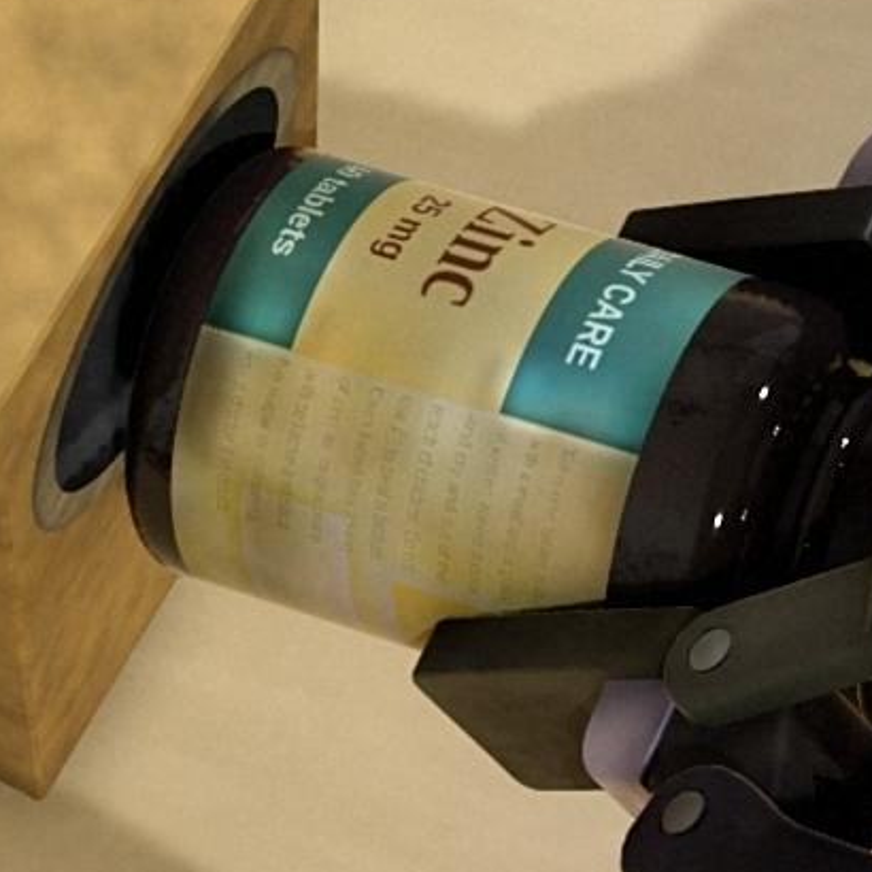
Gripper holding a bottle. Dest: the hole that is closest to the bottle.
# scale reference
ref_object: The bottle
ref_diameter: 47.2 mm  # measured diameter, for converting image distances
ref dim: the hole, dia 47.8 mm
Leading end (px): (214, 351)
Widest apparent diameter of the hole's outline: 453 px
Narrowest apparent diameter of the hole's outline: 99 px
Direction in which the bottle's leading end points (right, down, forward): [-0.89, -0.26, 0.38]
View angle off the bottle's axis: 69 degrees
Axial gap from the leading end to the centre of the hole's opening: 6.0 mm
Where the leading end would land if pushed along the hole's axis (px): (164, 326)
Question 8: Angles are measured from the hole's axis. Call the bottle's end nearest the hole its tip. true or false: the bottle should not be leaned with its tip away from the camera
true
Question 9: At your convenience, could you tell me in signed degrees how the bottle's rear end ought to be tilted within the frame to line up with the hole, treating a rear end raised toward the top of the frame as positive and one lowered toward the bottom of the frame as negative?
-9°
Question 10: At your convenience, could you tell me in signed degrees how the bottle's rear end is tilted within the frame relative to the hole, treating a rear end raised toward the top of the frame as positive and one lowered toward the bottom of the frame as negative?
+9°
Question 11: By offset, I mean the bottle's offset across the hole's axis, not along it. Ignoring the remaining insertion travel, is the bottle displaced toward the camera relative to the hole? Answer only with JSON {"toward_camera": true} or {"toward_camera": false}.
{"toward_camera": false}
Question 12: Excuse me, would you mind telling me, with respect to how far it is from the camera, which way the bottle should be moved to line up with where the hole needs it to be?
Nearer the camera
